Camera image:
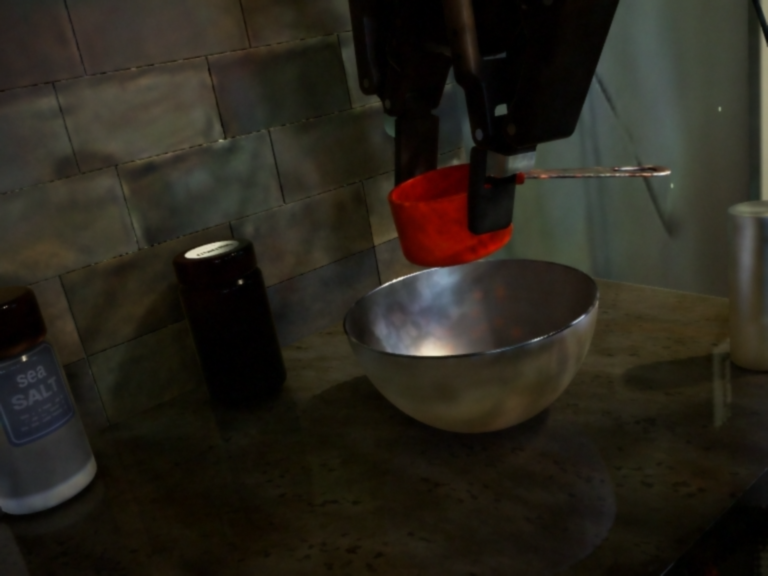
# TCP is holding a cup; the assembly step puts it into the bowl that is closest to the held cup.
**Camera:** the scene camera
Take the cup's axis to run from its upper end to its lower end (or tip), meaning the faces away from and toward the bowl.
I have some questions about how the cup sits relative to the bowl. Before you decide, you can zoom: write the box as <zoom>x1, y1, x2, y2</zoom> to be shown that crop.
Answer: <zoom>270, 60, 700, 490</zoom>
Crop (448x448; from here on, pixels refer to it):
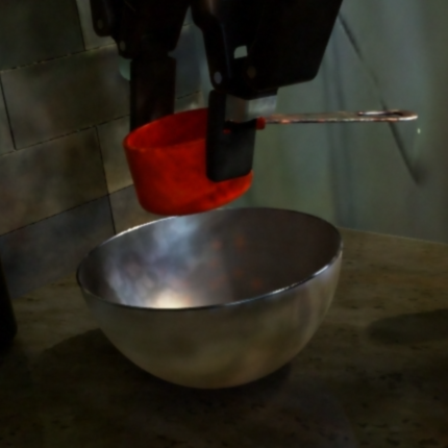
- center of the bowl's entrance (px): (205, 250)
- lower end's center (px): (196, 194)
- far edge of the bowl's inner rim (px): (199, 211)
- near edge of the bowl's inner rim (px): (213, 304)
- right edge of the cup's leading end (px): (251, 181)
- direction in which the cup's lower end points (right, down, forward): [0.26, 0.89, 0.38]
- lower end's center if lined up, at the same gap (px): (197, 194)
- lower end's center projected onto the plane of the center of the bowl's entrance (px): (205, 250)

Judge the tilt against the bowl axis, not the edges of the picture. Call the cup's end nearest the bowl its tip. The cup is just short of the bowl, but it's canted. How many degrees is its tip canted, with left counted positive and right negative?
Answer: -5°

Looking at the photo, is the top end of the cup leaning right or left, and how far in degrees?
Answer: Left, 5°

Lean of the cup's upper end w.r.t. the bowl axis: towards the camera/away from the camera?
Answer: towards

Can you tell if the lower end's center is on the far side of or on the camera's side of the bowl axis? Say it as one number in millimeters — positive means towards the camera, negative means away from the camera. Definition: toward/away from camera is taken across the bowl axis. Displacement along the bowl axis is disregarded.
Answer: 0
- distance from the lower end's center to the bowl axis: 0 mm
